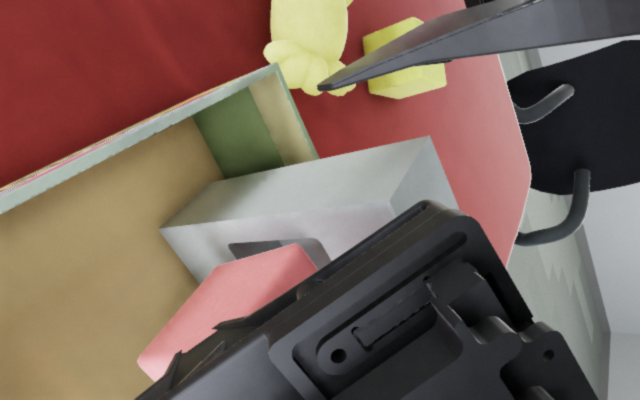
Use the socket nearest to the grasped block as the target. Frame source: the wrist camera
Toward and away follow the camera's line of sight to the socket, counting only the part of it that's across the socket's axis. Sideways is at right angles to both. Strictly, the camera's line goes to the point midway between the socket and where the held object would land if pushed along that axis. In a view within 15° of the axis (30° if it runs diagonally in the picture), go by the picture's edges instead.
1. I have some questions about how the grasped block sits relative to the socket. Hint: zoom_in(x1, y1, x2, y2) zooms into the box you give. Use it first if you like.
zoom_in(120, 110, 410, 400)
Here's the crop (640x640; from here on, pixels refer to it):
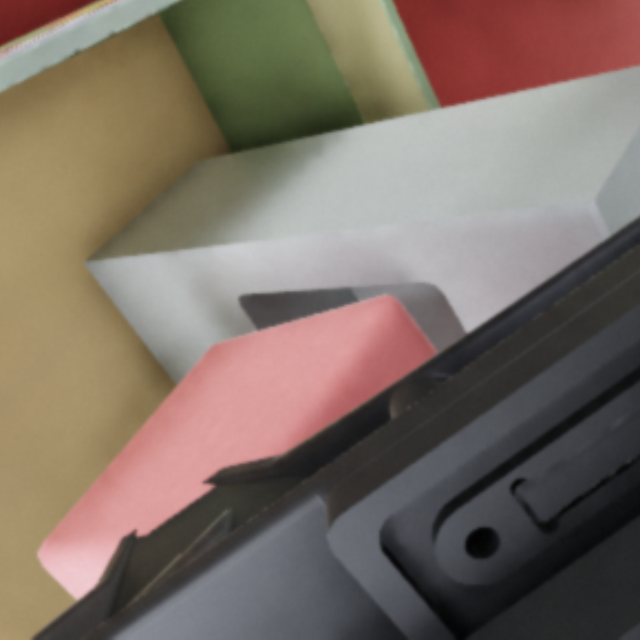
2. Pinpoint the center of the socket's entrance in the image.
(394, 396)
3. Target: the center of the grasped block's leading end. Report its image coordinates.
(379, 418)
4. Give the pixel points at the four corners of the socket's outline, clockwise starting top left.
(233, 295), (436, 281), (566, 504), (363, 481)
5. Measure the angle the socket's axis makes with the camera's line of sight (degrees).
60°
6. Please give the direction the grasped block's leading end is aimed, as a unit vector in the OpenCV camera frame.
[0.42, -0.57, 0.70]
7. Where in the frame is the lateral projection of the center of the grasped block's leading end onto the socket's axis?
(377, 420)
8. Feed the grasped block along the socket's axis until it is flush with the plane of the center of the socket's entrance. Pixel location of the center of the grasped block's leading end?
(396, 394)
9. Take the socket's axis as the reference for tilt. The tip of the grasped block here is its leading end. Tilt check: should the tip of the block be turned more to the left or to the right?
right
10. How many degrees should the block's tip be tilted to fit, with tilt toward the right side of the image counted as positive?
2°
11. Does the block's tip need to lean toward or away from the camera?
It needs to lean toward the camera.
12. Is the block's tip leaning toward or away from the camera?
It's leaning away from the camera.
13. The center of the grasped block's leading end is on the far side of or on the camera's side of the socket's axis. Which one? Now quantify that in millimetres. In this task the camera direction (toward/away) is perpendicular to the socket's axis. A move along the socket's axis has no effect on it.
Camera's side, 1 mm
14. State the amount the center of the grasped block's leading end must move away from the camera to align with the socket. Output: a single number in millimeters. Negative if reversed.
1
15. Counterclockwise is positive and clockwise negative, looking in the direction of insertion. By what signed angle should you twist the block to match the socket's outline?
-8°
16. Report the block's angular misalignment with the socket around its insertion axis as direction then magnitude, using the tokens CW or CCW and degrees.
CCW 8
